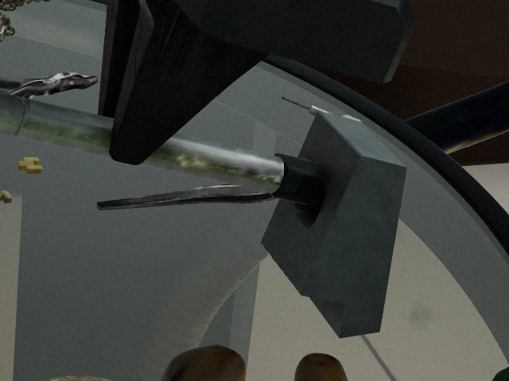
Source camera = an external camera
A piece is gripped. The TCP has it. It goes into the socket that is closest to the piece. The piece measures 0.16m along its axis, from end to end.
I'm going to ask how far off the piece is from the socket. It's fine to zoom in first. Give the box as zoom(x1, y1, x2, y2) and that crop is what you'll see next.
zoom(180, 70, 380, 270)
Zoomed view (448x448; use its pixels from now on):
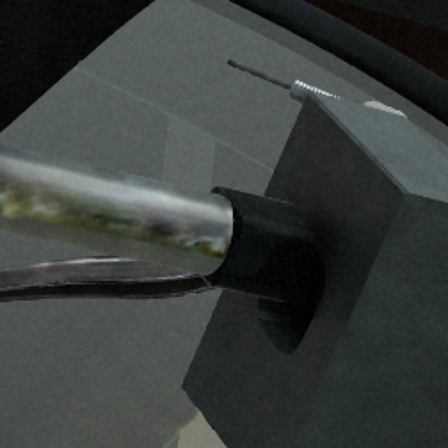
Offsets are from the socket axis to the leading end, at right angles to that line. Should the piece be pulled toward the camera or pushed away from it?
pushed
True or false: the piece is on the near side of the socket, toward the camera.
True
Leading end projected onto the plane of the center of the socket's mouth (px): (305, 256)
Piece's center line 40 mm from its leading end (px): (66, 202)
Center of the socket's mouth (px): (291, 293)
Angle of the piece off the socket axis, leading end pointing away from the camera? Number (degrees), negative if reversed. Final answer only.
-0.5
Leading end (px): (292, 253)
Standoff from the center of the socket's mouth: 2.4 mm
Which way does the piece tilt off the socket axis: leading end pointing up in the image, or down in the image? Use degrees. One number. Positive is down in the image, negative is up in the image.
-1.1
